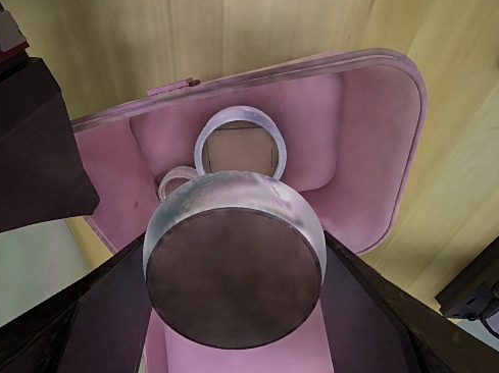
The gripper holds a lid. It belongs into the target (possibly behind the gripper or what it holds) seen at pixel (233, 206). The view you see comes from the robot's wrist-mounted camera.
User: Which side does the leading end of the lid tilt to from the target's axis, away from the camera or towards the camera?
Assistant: away
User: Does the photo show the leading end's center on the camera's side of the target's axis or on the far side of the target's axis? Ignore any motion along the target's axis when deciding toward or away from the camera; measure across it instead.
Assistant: camera's side
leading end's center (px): [234, 260]
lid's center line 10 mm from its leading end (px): [234, 275]
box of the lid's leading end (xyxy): [144, 171, 325, 326]
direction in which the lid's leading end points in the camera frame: [0.01, -0.39, 0.92]
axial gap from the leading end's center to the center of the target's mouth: 0.043 m
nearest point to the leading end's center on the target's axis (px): [229, 262]
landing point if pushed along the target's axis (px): [237, 204]
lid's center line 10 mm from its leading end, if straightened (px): [233, 280]
